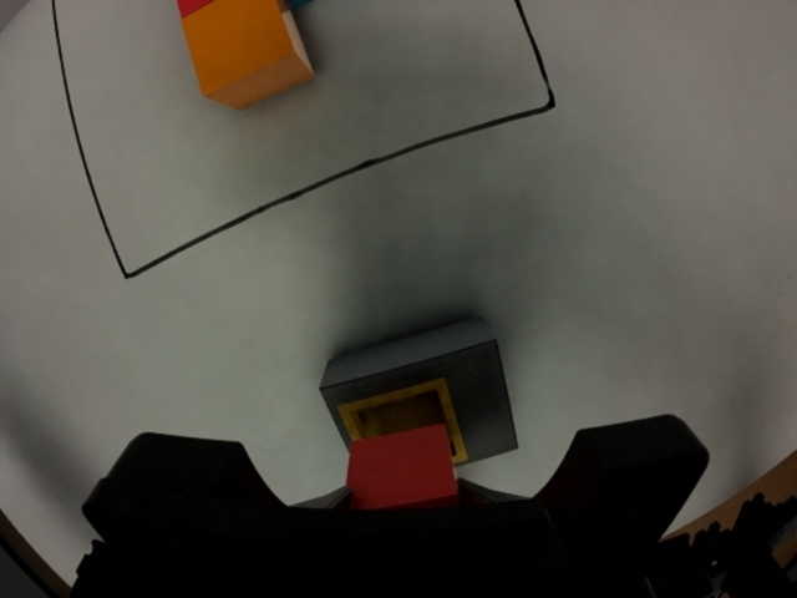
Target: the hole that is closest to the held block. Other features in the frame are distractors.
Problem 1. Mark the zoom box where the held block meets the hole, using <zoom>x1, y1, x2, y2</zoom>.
<zoom>310, 370, 490, 550</zoom>
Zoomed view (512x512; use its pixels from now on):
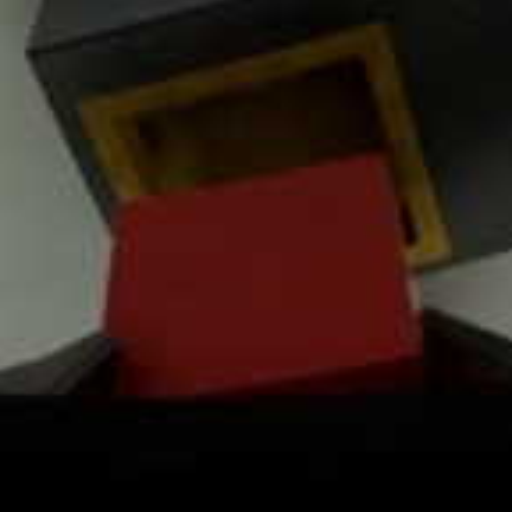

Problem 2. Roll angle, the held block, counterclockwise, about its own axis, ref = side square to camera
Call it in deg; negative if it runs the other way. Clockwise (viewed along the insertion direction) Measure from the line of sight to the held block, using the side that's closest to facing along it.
11

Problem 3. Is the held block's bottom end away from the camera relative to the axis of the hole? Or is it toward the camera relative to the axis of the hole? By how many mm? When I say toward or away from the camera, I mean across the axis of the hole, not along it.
Away, 1.9 mm
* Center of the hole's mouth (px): x=272, y=186
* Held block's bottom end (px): x=279, y=272
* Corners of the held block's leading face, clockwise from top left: x=116, y=201, x=383, y=149, x=424, y=329, x=189, y=372
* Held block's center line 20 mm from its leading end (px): x=284, y=367
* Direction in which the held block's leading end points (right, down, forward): [-0.02, -0.33, 0.94]
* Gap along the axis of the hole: 20.0 mm
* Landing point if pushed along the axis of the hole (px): x=275, y=195
